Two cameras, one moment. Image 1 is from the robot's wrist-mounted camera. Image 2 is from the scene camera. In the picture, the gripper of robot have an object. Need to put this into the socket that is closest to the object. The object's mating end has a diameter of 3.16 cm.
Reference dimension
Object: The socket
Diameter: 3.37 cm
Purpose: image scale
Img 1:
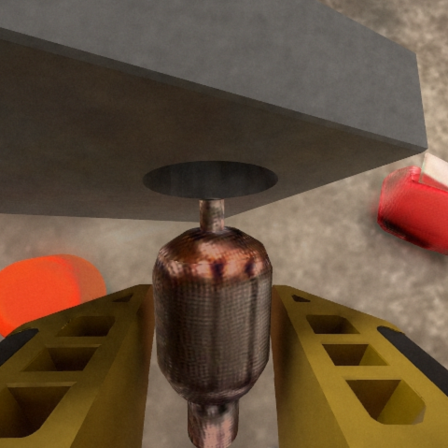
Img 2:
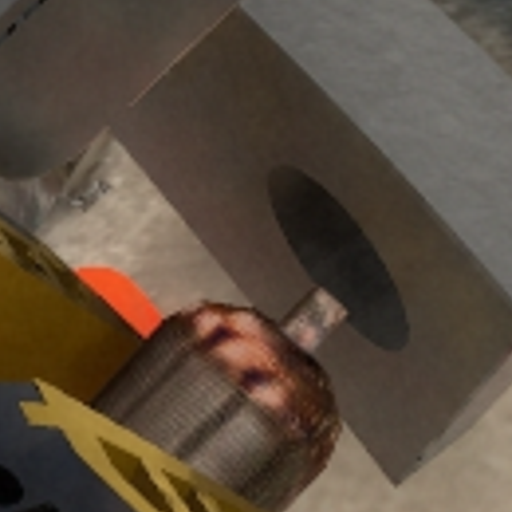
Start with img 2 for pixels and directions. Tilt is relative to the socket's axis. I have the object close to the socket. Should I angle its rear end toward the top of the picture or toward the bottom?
Top
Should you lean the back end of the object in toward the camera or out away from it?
toward
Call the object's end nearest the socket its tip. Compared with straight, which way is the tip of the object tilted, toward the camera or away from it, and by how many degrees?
Toward the camera, 16.2°
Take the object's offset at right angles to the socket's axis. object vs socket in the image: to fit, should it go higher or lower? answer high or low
high
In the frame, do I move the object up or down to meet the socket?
up
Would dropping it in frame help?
No
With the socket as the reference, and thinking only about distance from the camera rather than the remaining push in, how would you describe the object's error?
Further from the camera than the target
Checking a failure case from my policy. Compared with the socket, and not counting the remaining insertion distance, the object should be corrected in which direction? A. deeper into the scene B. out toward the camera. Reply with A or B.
B
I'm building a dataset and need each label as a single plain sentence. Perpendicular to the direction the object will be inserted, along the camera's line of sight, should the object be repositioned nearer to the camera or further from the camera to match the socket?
It should be repositioned nearer to the camera.
